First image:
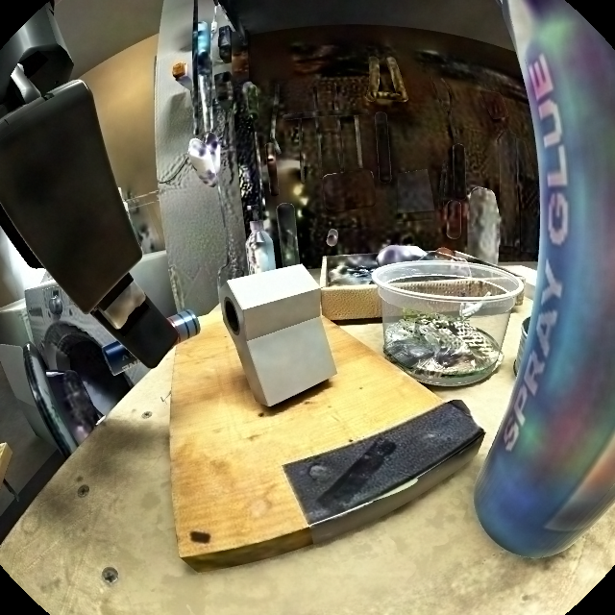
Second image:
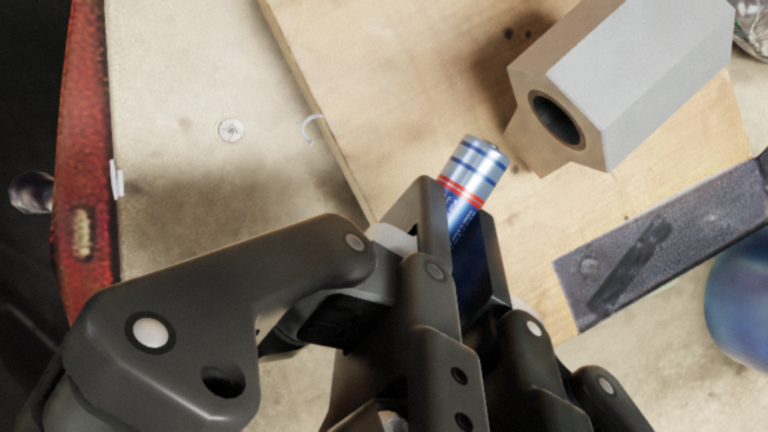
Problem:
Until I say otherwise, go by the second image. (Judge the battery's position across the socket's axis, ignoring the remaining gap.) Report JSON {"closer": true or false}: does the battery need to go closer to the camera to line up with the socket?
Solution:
{"closer": false}
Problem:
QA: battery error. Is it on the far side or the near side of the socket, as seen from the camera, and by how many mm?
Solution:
Near side, 3.1 mm
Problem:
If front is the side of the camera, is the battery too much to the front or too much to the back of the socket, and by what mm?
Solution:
Too much to the front, 3.1 mm.
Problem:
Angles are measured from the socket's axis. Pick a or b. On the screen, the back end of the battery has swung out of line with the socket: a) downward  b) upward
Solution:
a
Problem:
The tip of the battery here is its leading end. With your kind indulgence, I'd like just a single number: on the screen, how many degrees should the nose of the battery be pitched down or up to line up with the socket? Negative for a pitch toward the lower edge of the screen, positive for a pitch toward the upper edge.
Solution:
-15°
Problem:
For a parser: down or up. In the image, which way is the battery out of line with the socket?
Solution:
up
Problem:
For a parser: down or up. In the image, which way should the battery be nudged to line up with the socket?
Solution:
down
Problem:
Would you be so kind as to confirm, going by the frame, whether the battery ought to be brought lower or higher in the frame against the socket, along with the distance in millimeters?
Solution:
Lower, 7.0 mm
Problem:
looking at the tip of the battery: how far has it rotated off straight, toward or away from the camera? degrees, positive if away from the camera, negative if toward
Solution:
-8°
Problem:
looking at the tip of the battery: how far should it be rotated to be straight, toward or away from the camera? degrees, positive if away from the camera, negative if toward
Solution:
+8°
